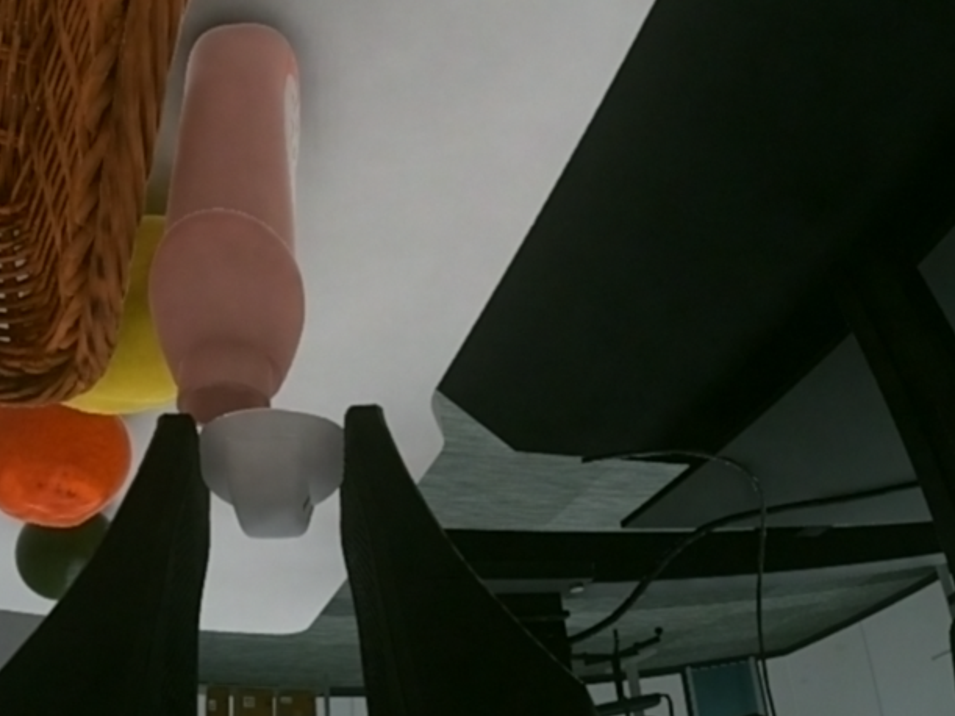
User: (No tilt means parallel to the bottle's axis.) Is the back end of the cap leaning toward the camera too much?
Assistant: No
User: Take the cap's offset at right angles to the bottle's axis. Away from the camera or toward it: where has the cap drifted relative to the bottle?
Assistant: Toward it
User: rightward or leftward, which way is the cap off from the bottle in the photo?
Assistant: rightward
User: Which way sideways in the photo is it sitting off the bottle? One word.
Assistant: right
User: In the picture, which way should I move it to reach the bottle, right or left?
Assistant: left
